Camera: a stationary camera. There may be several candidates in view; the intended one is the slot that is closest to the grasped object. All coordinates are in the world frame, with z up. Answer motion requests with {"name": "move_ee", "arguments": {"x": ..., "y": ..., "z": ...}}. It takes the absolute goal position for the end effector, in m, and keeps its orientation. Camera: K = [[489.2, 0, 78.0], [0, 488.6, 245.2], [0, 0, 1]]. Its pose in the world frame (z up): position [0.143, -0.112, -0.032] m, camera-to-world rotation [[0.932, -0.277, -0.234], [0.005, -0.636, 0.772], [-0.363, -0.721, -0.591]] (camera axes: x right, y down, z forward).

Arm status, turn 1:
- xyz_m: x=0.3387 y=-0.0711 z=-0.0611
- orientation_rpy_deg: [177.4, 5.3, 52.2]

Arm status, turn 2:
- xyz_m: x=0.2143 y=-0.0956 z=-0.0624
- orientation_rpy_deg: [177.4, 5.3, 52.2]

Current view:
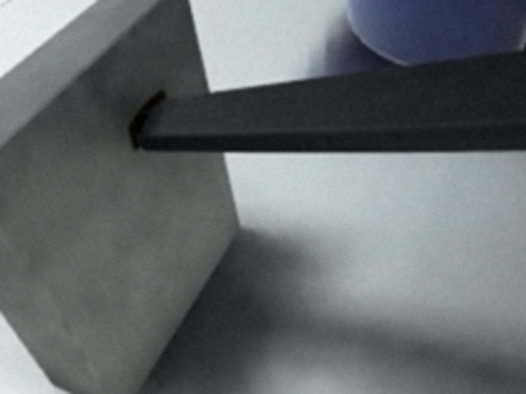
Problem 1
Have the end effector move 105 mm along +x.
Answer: {"name": "move_ee", "arguments": {"x": 0.3193, "y": -0.0956, "z": -0.0624}}

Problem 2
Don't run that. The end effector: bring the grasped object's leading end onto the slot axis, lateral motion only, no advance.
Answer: {"name": "move_ee", "arguments": {"x": 0.2156, "y": -0.0938, "z": -0.0627}}

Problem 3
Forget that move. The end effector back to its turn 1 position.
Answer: {"name": "move_ee", "arguments": {"x": 0.3387, "y": -0.0711, "z": -0.0611}}

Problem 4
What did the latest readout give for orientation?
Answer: [177.4, 5.3, 52.2]
